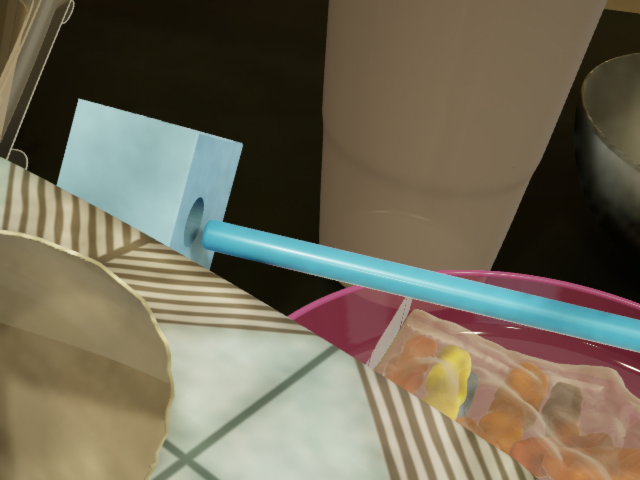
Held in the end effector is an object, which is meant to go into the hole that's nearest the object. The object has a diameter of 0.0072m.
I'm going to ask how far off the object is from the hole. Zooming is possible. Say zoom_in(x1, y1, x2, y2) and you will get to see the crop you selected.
zoom_in(120, 120, 300, 300)
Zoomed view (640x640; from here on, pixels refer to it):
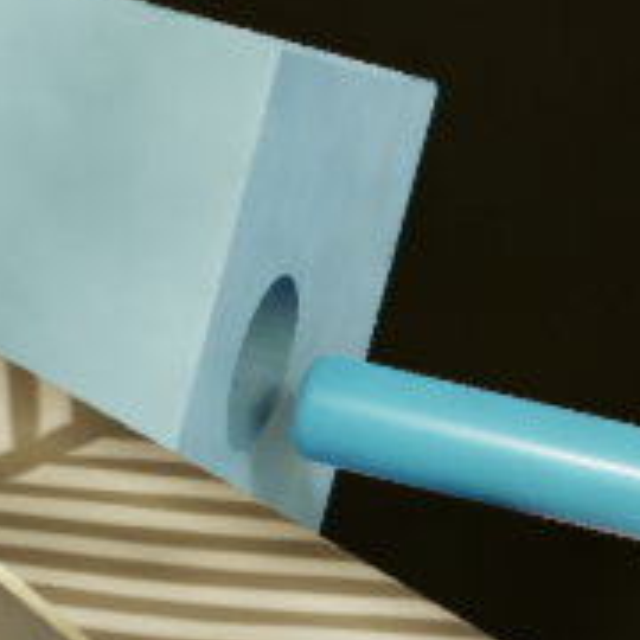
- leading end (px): [301, 403]
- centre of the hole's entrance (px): [262, 363]
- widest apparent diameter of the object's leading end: 109 px
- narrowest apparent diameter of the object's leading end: 21 px
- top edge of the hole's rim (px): [289, 274]
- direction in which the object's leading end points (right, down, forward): [-0.97, -0.23, 0.08]
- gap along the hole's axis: 2.9 mm
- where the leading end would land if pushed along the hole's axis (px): [260, 391]
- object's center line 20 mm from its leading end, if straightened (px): [587, 487]
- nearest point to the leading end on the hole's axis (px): [304, 375]
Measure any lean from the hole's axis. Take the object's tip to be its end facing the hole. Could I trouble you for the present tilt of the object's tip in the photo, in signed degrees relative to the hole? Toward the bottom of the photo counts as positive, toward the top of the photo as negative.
+3°
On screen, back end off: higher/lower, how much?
Higher, 3°
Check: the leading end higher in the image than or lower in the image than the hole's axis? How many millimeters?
lower, 1.8 mm
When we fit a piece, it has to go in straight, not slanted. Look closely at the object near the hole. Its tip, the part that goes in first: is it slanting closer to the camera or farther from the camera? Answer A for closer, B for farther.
A
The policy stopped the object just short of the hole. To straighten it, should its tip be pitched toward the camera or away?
Its tip should be pitched away from the camera.
